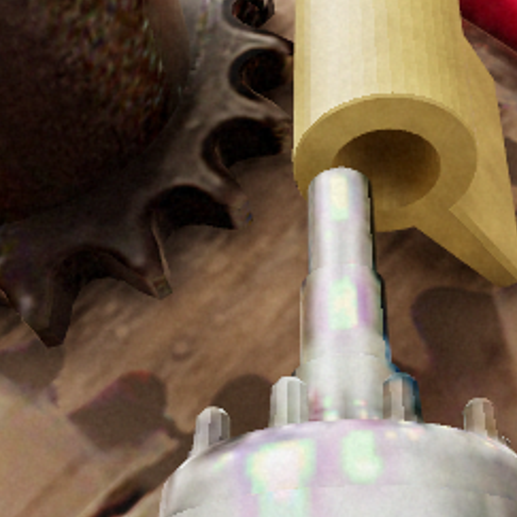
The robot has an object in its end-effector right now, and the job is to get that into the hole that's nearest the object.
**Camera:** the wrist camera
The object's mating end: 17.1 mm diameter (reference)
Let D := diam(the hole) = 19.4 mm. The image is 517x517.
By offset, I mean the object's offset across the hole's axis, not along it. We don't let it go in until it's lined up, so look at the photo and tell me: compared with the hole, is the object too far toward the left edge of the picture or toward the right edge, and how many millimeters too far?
Toward the left edge, 8.0 mm
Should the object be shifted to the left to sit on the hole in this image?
No
